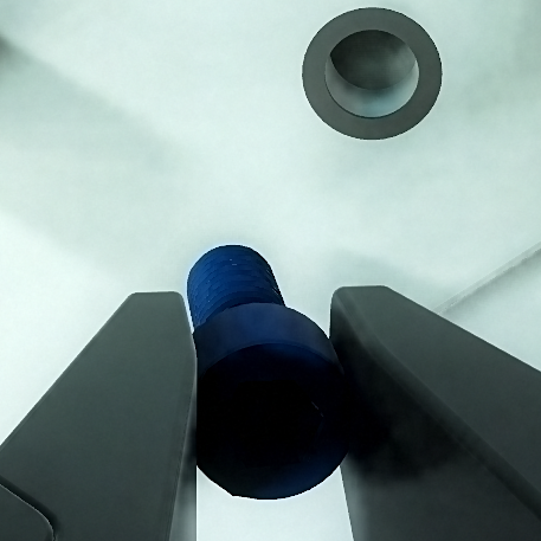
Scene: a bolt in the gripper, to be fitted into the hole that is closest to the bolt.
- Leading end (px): (229, 283)
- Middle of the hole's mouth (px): (371, 74)
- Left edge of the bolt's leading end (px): (186, 277)
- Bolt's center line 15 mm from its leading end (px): (248, 349)
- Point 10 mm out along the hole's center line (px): (368, 105)
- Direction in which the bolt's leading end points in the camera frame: [-0.02, -0.25, 0.97]
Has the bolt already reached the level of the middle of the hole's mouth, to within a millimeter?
No
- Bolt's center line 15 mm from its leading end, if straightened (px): (208, 359)
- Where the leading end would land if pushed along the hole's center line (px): (245, 230)
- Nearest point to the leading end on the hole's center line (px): (367, 116)
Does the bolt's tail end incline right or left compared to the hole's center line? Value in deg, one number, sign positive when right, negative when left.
12
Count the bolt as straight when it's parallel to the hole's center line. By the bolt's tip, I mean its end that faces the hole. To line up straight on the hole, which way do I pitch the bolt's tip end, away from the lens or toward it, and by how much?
Toward the lens, 6°
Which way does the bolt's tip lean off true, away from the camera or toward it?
Away
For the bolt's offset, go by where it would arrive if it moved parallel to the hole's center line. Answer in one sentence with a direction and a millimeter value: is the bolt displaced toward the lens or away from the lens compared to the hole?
It is displaced 18 mm away from the lens.
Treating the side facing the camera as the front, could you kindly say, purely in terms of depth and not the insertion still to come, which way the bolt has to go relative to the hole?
Toward the front
